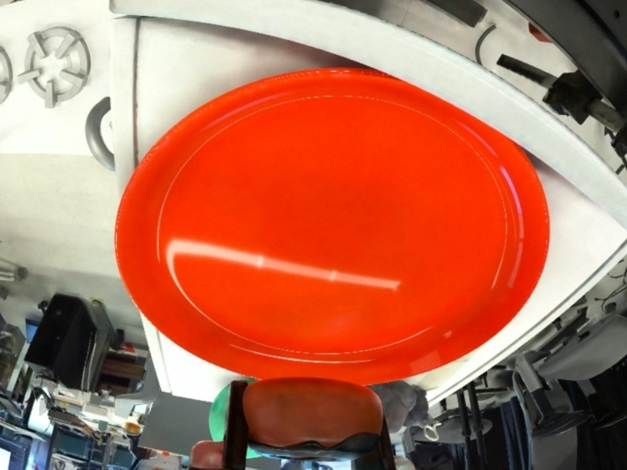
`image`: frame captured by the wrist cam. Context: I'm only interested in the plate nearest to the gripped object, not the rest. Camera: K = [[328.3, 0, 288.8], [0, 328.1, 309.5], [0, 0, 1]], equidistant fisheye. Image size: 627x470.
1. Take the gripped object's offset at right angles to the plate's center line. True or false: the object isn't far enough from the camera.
False
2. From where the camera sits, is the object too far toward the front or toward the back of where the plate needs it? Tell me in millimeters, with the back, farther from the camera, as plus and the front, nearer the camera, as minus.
+22 mm
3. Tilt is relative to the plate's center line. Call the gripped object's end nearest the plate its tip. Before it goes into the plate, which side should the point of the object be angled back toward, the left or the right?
It should be angled back toward the left.
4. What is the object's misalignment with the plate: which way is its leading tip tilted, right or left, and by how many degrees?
Right, 3 degrees
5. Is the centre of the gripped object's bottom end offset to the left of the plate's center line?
Yes
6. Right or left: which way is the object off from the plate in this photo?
It's off to the left.
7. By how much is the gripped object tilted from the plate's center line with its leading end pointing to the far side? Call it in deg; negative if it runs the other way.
-8
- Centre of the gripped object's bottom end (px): x=310, y=393
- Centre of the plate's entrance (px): x=335, y=302
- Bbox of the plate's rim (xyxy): [120, 78, 542, 385]
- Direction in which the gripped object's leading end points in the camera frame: [0.08, -0.88, 0.47]
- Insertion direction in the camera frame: [0.04, -0.81, 0.59]
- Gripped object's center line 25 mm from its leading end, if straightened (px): x=308, y=450
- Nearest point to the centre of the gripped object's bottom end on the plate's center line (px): x=338, y=370
